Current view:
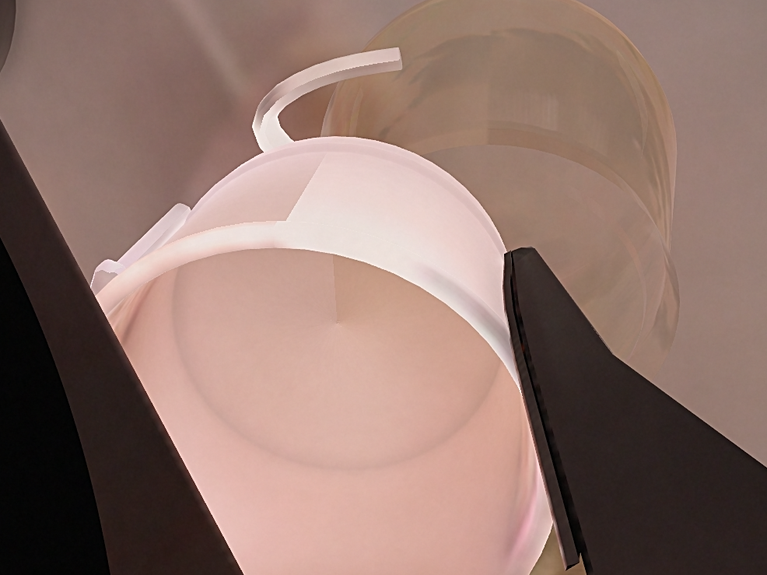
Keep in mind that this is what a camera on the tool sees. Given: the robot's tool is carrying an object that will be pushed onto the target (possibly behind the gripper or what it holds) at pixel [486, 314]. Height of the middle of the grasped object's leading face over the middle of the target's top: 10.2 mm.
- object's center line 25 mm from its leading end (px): [324, 367]
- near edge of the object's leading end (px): [363, 136]

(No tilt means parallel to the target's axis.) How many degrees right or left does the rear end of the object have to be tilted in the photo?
2° left.

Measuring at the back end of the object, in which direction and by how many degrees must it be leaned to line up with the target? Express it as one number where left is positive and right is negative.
+2°

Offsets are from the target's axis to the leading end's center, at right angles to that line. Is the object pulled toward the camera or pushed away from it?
pulled

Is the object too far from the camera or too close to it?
Too close to the camera, by 4.2 mm.
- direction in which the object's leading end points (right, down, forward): [0.10, -0.35, 0.93]
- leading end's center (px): [343, 302]

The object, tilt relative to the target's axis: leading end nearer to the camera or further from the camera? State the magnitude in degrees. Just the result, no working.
10° further

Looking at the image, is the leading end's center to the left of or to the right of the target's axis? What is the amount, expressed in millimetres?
27.3 mm left

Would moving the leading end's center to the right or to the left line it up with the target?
right
